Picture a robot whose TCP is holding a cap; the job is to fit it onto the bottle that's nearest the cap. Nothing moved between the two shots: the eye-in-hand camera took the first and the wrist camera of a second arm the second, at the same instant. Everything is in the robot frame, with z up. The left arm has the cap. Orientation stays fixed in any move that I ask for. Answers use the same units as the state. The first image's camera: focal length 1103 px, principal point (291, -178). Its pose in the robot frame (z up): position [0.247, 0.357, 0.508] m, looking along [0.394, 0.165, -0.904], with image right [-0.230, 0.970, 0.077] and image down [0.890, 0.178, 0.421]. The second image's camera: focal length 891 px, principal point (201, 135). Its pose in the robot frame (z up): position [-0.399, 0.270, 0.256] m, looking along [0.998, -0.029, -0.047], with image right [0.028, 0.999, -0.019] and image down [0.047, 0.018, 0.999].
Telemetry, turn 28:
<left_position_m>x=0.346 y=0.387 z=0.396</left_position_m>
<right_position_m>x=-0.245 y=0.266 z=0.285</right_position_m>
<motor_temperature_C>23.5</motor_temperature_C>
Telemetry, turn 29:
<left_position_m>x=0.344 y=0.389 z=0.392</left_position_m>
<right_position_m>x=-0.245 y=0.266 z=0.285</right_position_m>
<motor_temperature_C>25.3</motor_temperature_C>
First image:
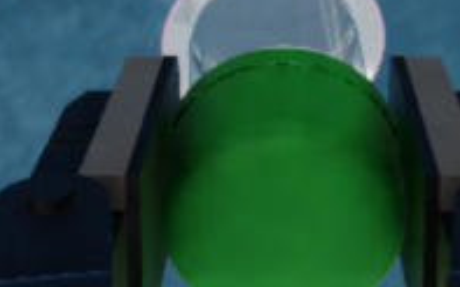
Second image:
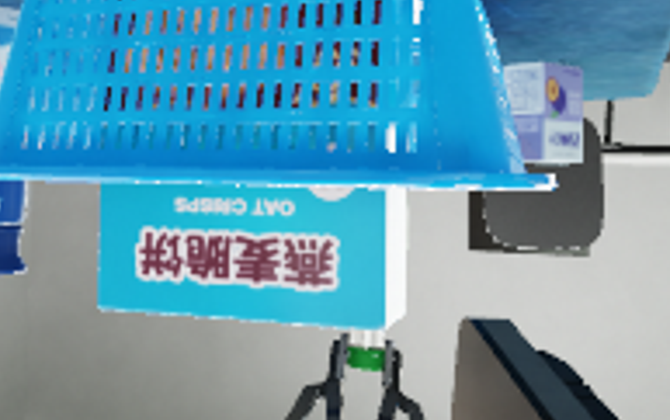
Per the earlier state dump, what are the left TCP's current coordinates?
x=0.344 y=0.389 z=0.392
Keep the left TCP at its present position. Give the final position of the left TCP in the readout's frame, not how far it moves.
x=0.344 y=0.389 z=0.392
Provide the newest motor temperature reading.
25.3 C
